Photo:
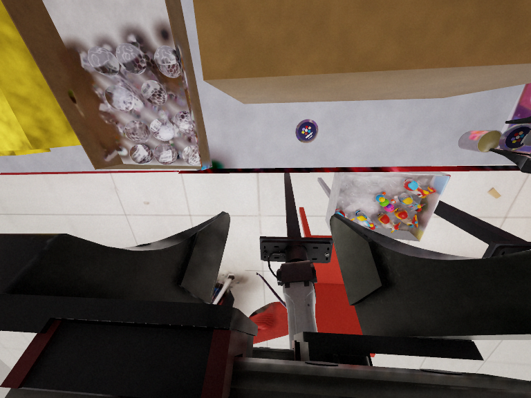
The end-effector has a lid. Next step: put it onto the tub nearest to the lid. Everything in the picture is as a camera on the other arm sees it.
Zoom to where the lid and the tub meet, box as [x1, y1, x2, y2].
[431, 80, 531, 180]
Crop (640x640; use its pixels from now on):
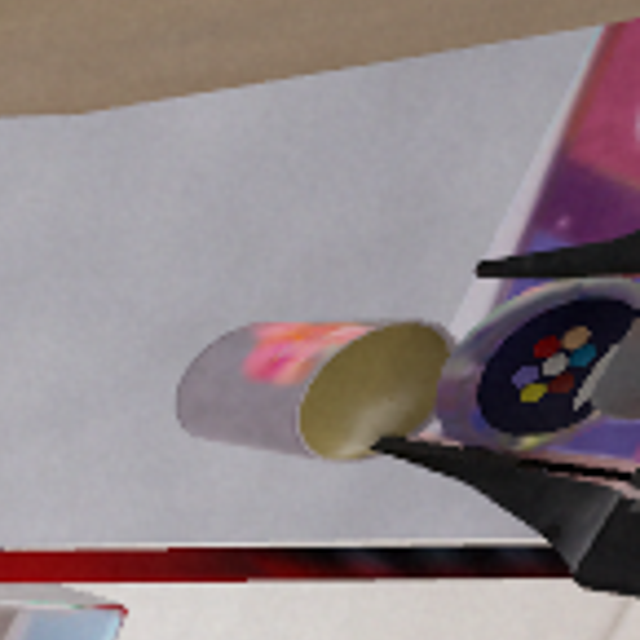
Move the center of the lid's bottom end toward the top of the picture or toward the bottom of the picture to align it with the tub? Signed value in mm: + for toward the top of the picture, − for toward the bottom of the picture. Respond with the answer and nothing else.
-10.2
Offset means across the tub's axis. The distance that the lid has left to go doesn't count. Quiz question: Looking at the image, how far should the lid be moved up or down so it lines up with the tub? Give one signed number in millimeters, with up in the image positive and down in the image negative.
-10.2 mm
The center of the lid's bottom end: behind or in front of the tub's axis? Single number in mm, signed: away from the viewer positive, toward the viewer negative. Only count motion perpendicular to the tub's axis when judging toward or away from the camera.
+8.8
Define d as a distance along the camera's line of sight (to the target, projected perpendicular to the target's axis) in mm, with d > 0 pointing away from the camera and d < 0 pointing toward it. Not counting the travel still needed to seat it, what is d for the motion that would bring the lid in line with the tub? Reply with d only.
-8.8
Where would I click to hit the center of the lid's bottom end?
[538, 367]
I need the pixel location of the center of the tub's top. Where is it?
[377, 393]
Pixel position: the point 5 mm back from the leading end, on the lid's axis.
[559, 368]
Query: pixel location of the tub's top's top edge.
[403, 346]
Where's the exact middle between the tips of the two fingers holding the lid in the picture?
[421, 360]
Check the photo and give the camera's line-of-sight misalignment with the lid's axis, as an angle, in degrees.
46.8 deg
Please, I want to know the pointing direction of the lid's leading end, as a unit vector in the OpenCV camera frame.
[0.12, -0.39, 0.91]
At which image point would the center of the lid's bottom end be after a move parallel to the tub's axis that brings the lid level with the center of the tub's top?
[426, 361]
